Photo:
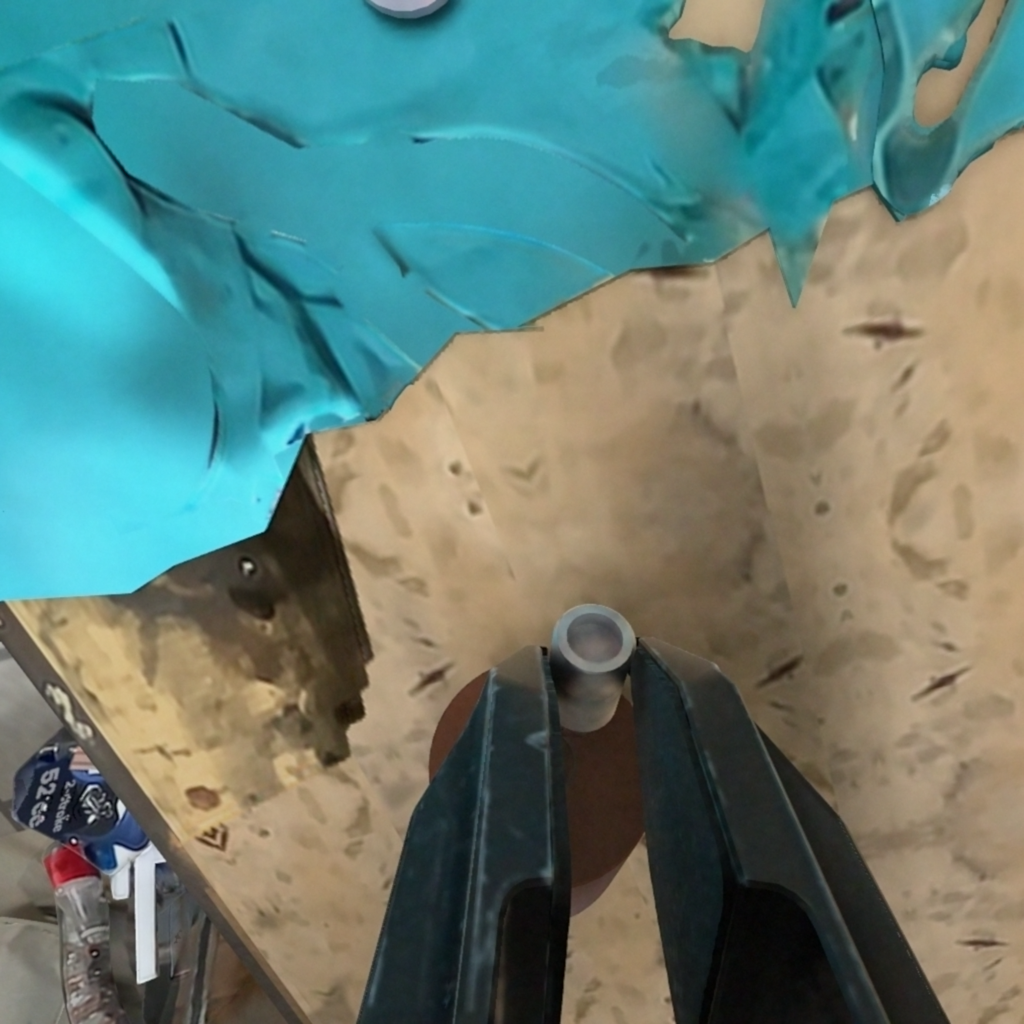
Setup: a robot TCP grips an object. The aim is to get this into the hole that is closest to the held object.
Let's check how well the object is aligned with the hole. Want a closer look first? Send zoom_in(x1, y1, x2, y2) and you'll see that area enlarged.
zoom_in(340, 620, 710, 990)
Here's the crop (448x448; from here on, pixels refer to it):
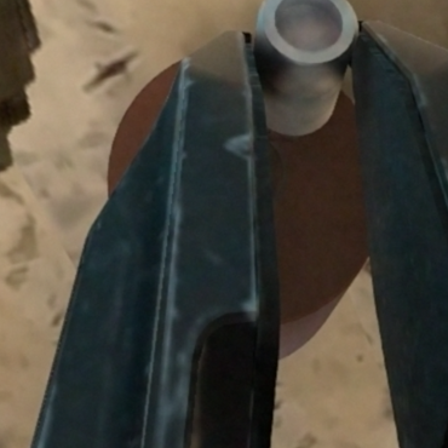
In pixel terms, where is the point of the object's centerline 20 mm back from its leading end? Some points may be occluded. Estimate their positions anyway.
[294, 79]
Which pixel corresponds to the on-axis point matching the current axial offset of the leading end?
[257, 107]
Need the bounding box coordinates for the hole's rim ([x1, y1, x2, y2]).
[208, 132, 283, 209]
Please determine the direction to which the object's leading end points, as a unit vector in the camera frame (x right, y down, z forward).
[-0.03, 0.66, 0.75]
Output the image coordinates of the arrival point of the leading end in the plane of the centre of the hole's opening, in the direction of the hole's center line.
[264, 198]
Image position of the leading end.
[280, 140]
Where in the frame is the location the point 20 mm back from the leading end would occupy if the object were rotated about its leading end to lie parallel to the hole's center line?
[295, 81]
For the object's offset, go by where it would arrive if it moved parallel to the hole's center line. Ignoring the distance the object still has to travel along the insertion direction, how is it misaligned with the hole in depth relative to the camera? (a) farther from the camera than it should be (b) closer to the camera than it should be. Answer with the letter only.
b
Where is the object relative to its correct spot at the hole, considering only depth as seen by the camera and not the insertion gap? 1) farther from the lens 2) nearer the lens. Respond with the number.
2
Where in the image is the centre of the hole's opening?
[246, 169]
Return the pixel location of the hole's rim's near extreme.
[237, 208]
